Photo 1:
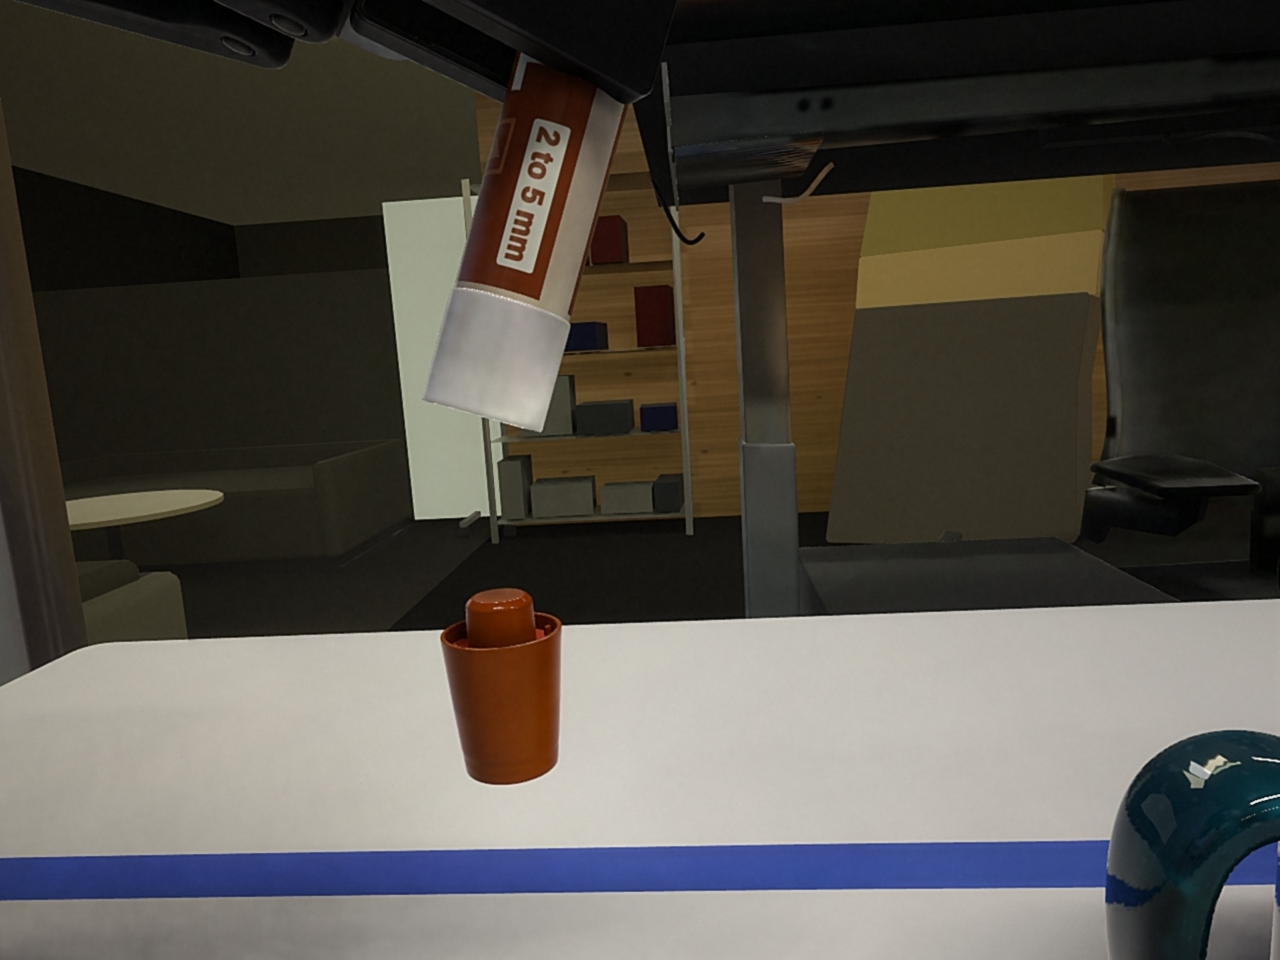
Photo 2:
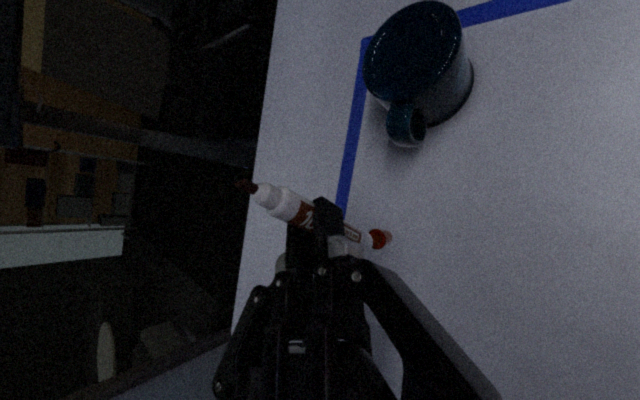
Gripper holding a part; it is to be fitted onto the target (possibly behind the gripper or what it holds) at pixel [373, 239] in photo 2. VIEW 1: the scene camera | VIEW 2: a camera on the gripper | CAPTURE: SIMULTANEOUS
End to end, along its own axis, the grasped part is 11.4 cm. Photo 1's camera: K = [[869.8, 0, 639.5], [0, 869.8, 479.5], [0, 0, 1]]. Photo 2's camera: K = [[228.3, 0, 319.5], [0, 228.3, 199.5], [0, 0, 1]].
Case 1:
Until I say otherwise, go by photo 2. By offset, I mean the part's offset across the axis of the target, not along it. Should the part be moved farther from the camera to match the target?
Yes

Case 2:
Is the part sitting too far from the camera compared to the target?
No

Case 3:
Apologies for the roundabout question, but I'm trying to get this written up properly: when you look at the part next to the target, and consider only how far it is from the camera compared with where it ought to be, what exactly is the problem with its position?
It's too close to the camera

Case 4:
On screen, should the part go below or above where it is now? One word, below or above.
above

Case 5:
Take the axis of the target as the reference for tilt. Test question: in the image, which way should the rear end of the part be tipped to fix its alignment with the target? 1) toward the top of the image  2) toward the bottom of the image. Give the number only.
2

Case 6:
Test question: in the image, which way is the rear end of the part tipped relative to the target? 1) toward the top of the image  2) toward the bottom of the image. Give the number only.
1
